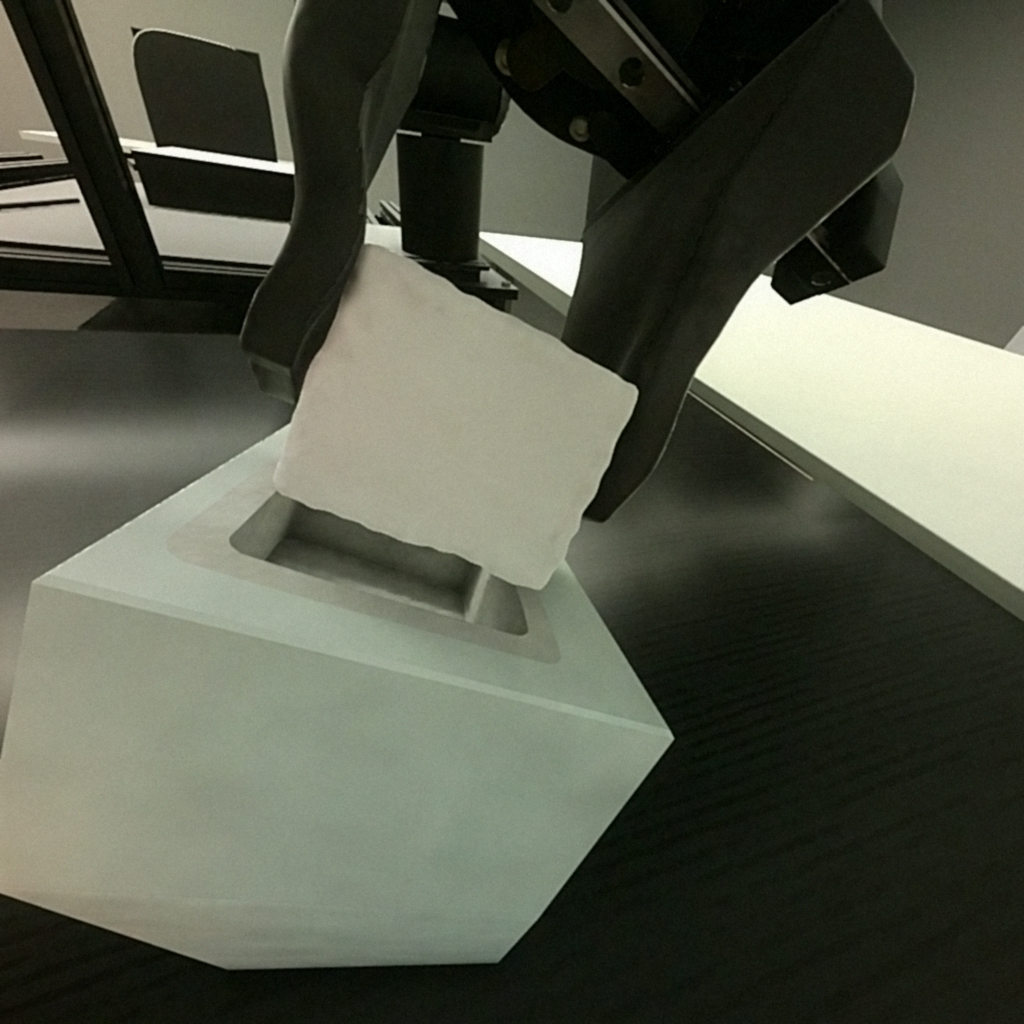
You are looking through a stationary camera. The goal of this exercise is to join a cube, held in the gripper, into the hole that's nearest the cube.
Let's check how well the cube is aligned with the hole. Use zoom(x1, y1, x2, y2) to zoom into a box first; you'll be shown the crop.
zoom(40, 310, 620, 890)
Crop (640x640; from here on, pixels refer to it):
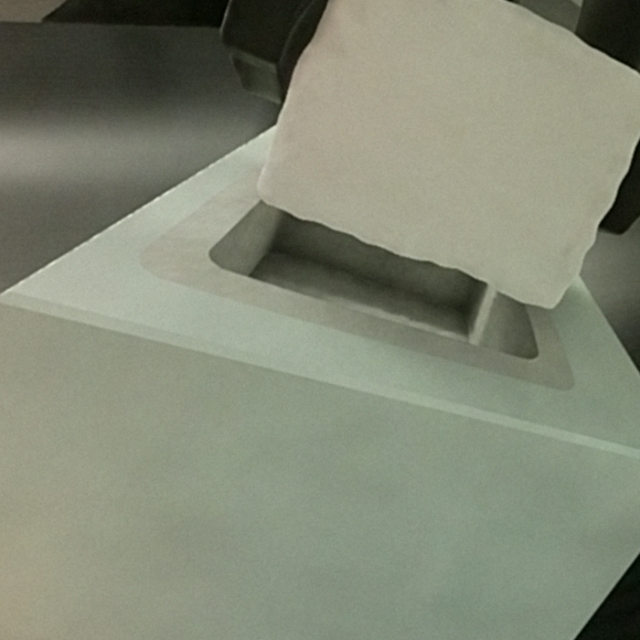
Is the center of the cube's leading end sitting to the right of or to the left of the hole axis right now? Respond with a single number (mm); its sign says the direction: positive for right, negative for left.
1.0
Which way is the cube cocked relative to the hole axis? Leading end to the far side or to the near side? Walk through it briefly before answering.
If it were straight, the cube would be seen about 69° from end-on
It's seen about 74° from end-on
Its rear end leans 74 - 69 = 5° to the far side, so its leading end points to the near side
=> Near side
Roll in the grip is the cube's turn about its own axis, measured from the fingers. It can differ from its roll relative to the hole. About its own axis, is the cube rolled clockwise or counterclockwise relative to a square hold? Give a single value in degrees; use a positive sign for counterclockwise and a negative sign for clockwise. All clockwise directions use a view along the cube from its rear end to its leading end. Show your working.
Across its leading end, its midline runs from (290, 173) to (531, 267)
Square in the fingers, that would run from (287, 177) to (528, 261)
So it's rolled about 7° clockwise
=> -7
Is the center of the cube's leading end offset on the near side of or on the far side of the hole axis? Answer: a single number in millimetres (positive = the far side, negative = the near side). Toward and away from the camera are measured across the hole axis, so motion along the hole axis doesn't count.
-1.7
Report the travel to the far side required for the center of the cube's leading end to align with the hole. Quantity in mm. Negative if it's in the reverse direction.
1.7
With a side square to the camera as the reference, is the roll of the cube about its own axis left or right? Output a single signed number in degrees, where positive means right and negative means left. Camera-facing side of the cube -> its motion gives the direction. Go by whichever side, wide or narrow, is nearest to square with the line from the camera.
7
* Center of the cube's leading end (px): (421, 224)
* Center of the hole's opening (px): (402, 247)
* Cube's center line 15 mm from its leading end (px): (467, 119)
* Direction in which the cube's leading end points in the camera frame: [-0.43, 0.88, 0.19]
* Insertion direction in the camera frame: [-0.44, 0.86, 0.26]
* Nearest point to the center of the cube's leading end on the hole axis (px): (415, 217)
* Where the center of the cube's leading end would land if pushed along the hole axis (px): (407, 255)
